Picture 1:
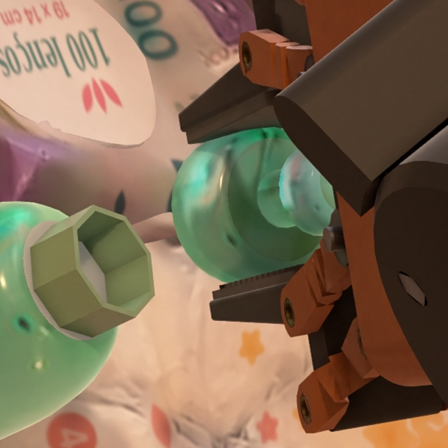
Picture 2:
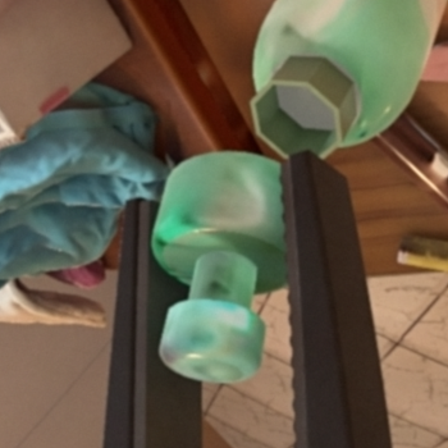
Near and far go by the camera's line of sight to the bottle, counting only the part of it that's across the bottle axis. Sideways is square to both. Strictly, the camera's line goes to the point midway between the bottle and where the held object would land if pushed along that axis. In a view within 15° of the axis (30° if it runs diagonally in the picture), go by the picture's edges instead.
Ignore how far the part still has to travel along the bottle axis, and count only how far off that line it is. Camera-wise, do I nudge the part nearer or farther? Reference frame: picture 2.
farther
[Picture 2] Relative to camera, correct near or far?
Far
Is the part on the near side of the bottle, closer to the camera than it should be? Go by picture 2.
Yes
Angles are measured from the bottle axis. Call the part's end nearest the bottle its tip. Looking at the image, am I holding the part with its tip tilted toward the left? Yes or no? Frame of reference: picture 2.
Yes
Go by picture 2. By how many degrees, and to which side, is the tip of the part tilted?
21° to the left
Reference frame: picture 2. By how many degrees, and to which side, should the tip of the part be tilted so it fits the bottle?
21° to the right
